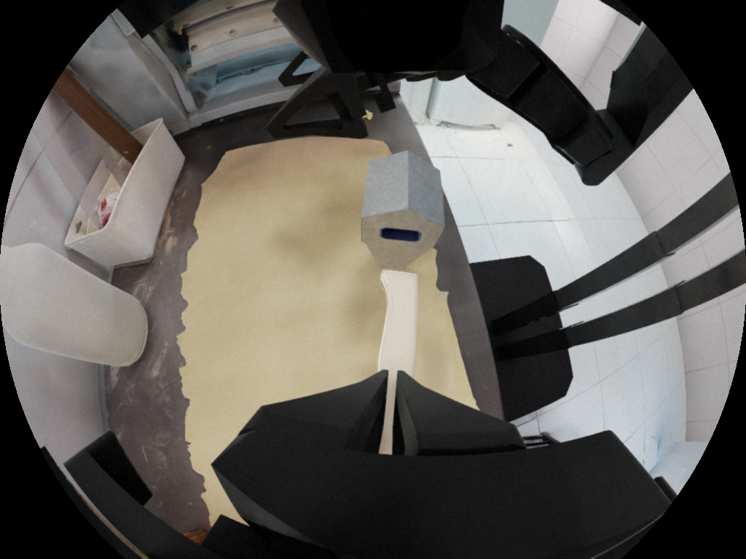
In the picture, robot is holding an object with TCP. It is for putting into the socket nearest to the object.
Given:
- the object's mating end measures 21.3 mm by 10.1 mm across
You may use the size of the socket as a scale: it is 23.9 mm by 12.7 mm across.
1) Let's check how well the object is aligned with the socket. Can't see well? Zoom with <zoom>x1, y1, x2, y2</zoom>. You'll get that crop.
<zoom>270, 170, 500, 400</zoom>
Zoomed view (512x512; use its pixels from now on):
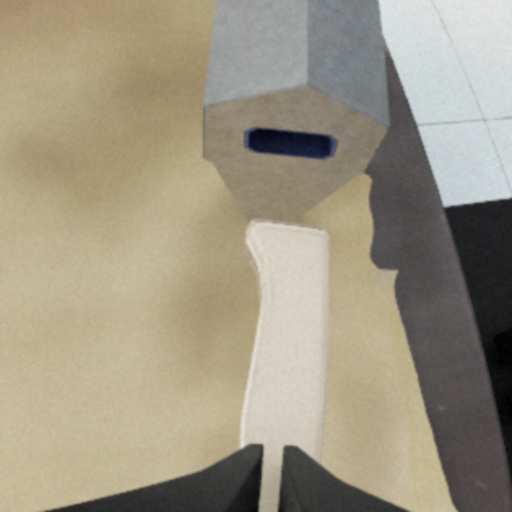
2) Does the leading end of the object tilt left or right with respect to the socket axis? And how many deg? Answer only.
0.3° right
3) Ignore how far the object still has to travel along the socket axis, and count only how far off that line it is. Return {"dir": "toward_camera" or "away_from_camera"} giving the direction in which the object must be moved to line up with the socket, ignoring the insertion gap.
{"dir": "away_from_camera"}
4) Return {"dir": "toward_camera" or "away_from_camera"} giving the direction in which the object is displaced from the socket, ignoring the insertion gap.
{"dir": "toward_camera"}
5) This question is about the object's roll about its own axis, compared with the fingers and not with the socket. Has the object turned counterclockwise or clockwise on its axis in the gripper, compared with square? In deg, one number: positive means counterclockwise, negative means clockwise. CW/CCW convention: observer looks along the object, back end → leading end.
-9.7
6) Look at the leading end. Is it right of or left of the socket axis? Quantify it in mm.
0.1 mm right
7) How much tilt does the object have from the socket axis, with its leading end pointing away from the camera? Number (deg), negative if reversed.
6.5
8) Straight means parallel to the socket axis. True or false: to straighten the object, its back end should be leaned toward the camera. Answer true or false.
false
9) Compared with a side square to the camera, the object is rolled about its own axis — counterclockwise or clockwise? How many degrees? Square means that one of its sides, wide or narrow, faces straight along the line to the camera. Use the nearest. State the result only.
9.5° clockwise
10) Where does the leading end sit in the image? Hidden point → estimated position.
(287, 227)
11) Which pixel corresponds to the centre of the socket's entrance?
(290, 143)
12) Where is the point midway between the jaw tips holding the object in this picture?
(271, 472)
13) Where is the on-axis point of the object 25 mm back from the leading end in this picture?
(282, 321)
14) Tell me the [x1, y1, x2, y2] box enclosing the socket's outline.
[248, 129, 332, 157]
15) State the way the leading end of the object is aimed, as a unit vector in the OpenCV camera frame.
[0.09, -0.89, 0.45]
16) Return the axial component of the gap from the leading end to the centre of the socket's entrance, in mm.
26.5
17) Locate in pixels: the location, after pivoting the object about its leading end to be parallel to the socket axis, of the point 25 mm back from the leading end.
(282, 325)
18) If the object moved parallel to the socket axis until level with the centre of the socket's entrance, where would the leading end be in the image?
(291, 137)
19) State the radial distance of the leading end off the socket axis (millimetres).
3.3
